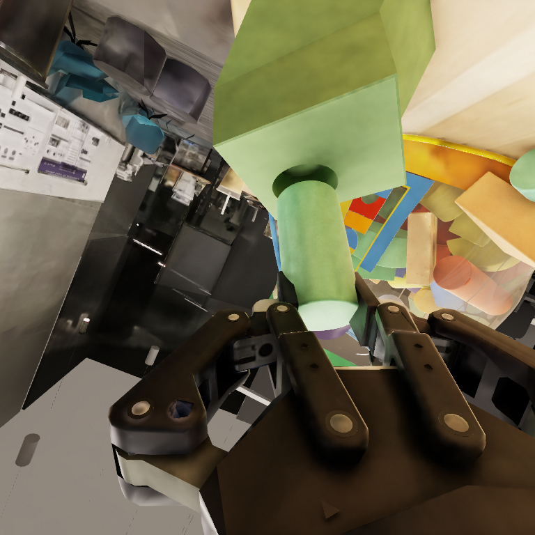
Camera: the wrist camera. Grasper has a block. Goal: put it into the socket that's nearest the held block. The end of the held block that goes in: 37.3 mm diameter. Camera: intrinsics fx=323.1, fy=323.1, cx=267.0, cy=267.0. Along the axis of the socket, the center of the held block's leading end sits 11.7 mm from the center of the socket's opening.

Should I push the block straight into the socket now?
Not yet. Tilt the block's tail end 9° away from the camera, pivoting on its leading end. Then slide it straight in.
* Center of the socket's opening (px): (304, 186)
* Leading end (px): (306, 203)
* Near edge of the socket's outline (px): (302, 164)
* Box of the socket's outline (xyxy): [272, 163, 338, 204]
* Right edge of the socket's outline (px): (338, 181)
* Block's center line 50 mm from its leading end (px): (316, 275)
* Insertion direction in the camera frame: [-0.05, -0.92, 0.39]
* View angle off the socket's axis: 54°
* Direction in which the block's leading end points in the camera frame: [-0.03, -0.85, 0.53]
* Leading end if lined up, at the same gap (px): (306, 202)
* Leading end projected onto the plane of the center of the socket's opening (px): (305, 186)
